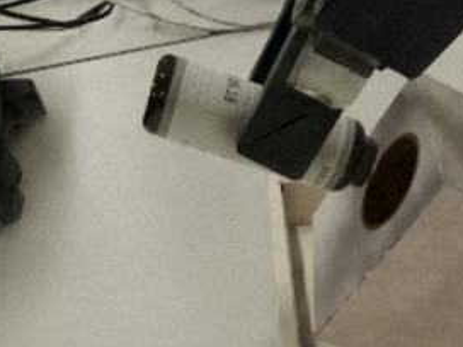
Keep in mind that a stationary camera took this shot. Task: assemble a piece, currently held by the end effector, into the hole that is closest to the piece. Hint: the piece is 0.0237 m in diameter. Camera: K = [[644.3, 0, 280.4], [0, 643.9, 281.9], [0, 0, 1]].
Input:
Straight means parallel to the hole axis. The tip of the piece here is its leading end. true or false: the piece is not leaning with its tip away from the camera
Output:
true
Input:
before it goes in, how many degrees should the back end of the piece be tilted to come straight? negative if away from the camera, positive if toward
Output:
+2°
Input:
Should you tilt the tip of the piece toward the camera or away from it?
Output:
away
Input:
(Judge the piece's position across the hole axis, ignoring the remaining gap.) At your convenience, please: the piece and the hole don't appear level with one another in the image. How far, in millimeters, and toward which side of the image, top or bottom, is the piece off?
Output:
Toward the top, 2.3 mm
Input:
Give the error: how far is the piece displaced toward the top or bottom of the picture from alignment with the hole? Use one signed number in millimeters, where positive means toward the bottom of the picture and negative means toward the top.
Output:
-2.3 mm
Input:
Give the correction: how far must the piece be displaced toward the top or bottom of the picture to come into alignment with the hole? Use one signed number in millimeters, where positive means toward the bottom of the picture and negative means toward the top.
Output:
+2.3 mm
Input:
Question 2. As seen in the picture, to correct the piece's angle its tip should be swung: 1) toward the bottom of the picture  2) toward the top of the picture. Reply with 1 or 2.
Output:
1
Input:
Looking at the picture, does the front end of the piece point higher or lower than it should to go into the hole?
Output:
higher
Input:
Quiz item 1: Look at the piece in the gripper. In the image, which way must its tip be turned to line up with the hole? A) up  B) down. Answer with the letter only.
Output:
B
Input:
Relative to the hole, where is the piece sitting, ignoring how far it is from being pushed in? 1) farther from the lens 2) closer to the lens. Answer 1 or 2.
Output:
1
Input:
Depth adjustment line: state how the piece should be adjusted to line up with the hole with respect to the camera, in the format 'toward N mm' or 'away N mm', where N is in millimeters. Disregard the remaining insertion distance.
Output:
toward 6.4 mm
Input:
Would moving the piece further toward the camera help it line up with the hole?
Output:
Yes
